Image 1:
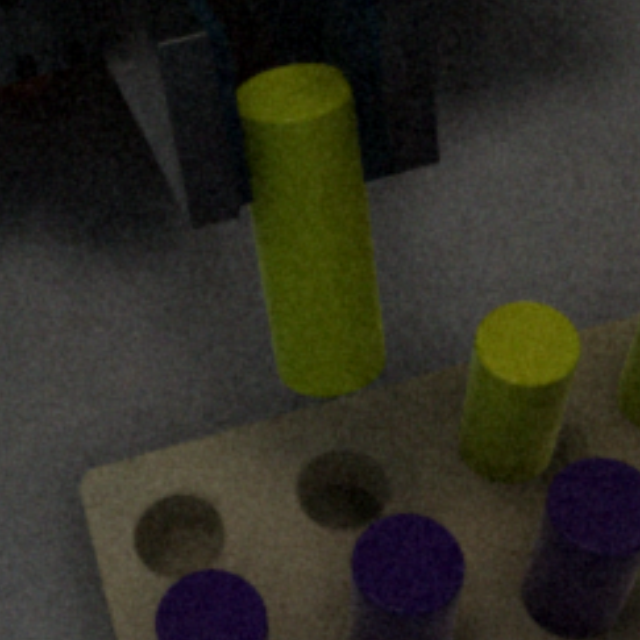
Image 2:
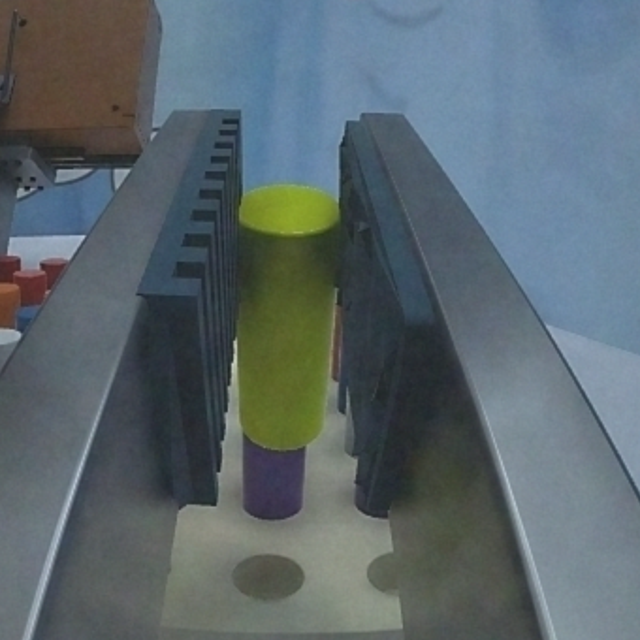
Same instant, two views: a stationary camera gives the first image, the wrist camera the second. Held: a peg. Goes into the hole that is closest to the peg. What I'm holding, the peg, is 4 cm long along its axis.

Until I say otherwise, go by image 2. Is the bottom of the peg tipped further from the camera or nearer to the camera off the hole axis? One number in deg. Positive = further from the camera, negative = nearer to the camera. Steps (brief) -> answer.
If it were straight, the peg would be seen about 63° from end-on
It's seen about 42° from end-on
Its tail end leans 63 - 42 = 21° nearer to the camera, so its bottom points further from the camera
=> 21

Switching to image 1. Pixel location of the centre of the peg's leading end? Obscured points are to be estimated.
[331, 365]

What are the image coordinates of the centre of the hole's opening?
[342, 488]

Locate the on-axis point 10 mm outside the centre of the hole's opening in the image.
[343, 457]

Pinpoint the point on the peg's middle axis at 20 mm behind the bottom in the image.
[313, 238]

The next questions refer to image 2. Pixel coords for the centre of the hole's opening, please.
[268, 575]

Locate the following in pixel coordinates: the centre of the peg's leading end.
[282, 419]

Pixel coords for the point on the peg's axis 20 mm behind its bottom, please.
[284, 329]

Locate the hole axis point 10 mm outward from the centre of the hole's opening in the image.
[269, 538]

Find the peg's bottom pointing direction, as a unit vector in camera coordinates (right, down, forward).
[-0.01, 0.90, 0.44]

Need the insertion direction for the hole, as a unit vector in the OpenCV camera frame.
[-0.02, 1.00, 0.08]

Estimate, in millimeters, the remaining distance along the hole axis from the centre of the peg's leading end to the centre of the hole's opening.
36.6 mm

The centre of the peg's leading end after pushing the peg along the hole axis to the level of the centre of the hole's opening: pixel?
[277, 575]

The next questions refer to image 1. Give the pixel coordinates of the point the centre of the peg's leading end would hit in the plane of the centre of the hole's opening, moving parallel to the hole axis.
[331, 491]
